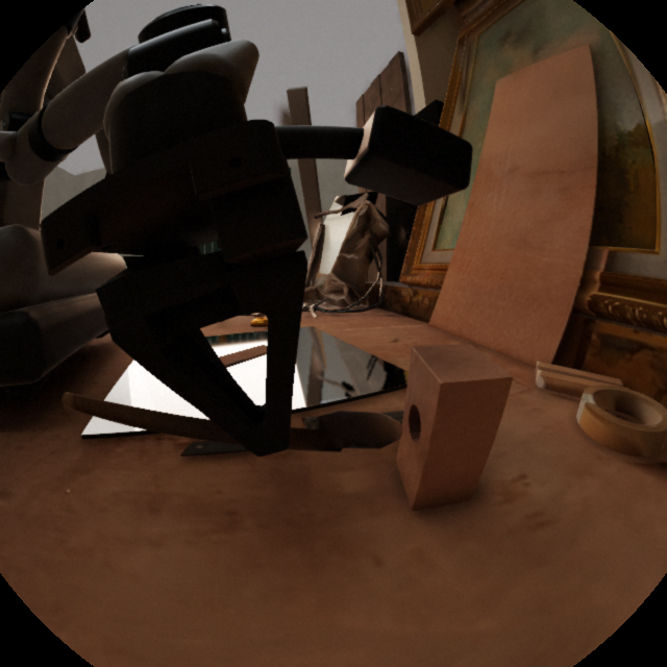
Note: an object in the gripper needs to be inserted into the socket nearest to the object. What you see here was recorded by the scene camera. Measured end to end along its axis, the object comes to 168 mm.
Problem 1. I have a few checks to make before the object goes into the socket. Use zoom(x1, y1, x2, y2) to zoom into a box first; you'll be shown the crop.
zoom(270, 350, 460, 540)
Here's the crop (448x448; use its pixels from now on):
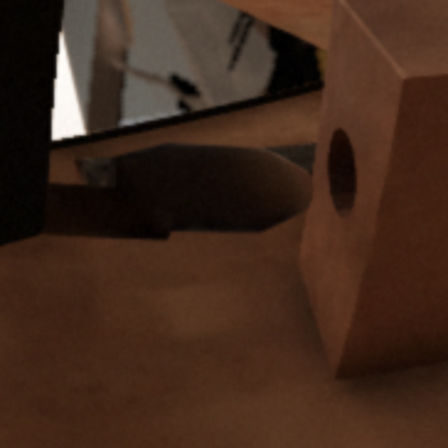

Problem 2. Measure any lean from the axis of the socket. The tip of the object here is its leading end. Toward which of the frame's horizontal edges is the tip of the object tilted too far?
Toward the bottom edge

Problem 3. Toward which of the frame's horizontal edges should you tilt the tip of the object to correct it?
Toward the top edge

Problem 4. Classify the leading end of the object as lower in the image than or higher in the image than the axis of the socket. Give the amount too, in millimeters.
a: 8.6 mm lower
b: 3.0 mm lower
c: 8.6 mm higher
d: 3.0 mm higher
b

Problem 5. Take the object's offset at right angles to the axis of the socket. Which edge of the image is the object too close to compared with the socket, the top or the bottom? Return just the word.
bottom

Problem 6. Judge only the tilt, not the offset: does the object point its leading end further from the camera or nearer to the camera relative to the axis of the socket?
Further

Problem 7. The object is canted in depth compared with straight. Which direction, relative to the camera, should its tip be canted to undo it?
Toward the camera

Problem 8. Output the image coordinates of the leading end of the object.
[304, 190]

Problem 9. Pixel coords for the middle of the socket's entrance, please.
[341, 173]

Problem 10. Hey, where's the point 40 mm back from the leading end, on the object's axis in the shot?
[116, 186]

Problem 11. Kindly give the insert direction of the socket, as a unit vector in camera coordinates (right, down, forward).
[1.00, -0.01, 0.03]

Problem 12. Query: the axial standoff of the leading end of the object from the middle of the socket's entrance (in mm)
8.1 mm

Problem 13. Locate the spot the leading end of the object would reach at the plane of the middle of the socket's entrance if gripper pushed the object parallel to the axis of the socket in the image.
[340, 187]

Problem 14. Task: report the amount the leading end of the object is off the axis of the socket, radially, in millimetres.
3.2 mm
